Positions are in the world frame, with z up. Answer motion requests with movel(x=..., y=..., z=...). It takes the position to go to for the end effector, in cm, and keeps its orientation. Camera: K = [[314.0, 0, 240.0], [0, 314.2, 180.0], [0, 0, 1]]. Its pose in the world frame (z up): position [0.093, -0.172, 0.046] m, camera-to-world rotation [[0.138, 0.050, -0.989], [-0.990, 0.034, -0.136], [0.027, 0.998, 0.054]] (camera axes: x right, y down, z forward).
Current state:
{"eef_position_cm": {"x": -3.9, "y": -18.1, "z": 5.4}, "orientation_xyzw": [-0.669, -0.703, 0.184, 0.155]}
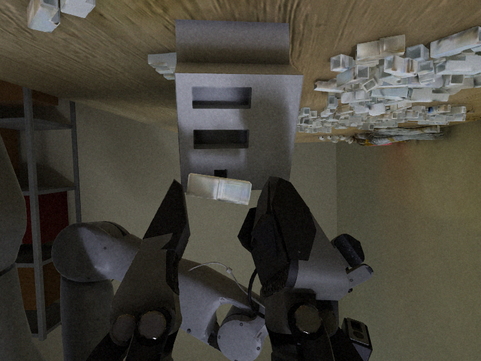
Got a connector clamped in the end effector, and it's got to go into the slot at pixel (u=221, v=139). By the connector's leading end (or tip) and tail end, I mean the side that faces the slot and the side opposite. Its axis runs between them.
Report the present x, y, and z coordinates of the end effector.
{"x": -3.9, "y": -18.1, "z": 5.4}
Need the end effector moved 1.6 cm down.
movel(x=-3.9, y=-18.1, z=3.8)
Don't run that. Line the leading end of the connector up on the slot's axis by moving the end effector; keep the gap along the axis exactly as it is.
movel(x=-3.4, y=-18.4, z=4.4)
